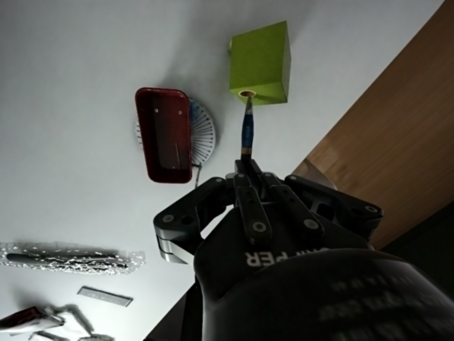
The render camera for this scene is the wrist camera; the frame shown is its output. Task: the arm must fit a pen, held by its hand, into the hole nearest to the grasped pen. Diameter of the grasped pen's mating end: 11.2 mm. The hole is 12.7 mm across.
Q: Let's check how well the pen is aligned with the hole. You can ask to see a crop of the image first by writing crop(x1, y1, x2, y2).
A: crop(180, 70, 280, 170)
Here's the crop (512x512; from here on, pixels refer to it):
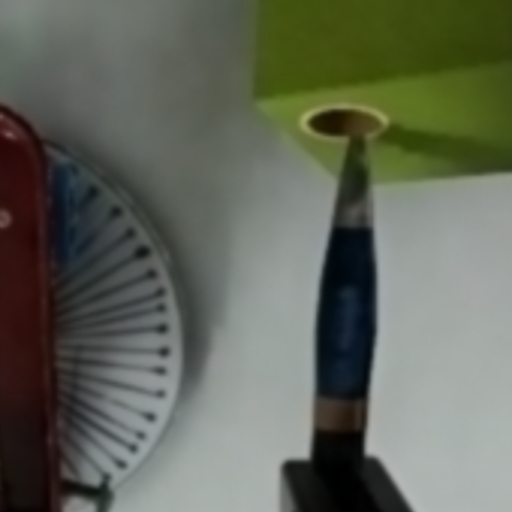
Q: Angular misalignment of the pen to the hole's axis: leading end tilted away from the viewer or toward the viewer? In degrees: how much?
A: 15° toward
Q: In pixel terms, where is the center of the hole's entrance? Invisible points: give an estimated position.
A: x=344, y=123
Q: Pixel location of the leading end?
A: x=358, y=134
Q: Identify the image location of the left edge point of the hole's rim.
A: x=307, y=123
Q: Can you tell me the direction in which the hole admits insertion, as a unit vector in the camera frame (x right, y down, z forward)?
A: [0.05, -0.99, -0.10]
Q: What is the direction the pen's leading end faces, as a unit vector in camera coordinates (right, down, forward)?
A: [0.02, -0.93, -0.35]
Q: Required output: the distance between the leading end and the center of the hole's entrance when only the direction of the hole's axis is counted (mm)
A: 1.8
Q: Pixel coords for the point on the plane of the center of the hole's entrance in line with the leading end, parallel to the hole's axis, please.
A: x=358, y=123
